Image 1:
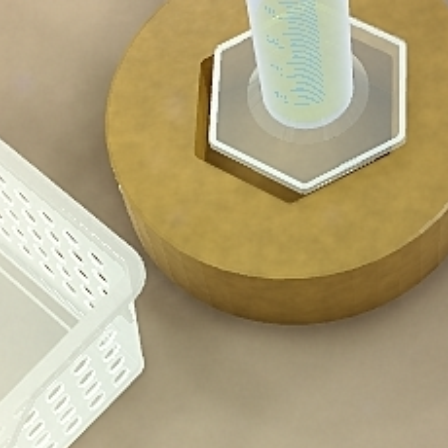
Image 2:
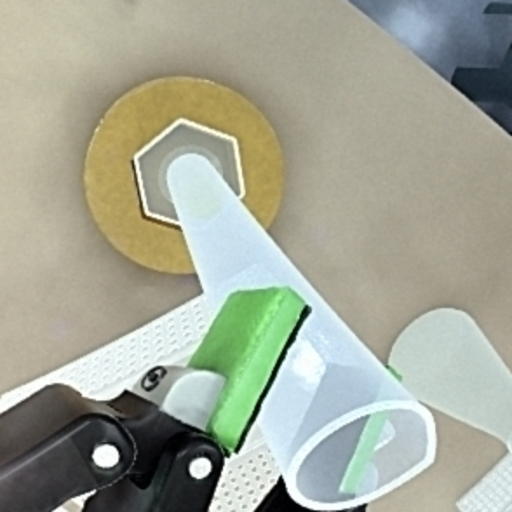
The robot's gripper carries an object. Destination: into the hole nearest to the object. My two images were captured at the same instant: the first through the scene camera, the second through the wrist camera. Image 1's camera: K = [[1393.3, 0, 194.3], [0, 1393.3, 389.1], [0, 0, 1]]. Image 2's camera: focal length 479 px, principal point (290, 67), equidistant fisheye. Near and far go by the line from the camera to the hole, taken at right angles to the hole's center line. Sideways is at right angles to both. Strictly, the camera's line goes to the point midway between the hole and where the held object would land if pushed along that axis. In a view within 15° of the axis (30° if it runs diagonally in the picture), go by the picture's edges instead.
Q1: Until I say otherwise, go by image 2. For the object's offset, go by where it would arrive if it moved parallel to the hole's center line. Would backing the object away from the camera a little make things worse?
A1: No
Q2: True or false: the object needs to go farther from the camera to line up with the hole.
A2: True
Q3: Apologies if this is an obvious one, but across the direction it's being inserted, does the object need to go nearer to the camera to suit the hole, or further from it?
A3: further
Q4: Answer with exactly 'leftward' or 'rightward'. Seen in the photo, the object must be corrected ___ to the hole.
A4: leftward
